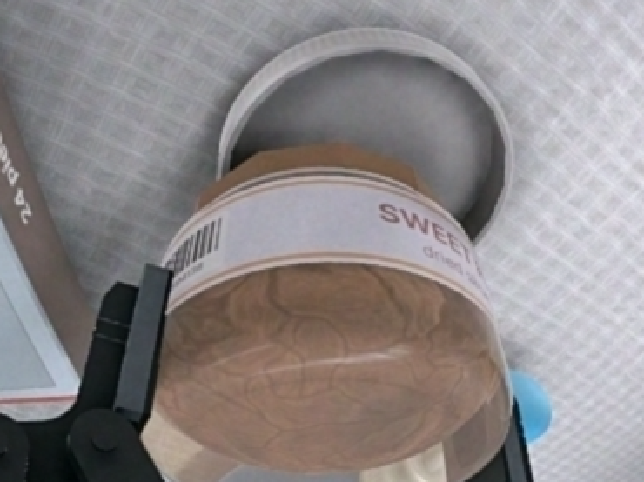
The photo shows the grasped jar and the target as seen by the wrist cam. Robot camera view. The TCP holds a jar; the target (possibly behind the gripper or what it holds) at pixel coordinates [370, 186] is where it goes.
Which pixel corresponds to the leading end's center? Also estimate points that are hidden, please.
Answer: (318, 256)
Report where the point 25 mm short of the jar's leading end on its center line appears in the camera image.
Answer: (321, 324)
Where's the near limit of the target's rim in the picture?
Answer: (345, 54)
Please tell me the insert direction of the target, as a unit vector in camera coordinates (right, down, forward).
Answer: [-0.04, -0.62, 0.78]
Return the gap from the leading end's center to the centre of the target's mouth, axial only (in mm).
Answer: 5.6
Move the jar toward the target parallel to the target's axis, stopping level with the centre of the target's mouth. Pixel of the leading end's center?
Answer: (316, 243)
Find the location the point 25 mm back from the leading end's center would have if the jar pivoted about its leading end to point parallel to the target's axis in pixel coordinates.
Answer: (327, 318)
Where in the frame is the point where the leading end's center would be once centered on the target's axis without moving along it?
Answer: (374, 197)
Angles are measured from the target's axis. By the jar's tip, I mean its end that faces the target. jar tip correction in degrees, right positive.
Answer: -4
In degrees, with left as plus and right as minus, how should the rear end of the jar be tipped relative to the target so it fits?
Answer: -4°
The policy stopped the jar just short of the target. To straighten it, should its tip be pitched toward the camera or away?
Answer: Its tip should be pitched away from the camera.
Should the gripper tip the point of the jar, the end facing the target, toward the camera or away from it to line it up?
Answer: Away from it
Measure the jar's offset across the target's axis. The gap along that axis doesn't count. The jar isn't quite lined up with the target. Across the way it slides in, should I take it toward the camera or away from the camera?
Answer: toward
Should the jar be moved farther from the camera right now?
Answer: No
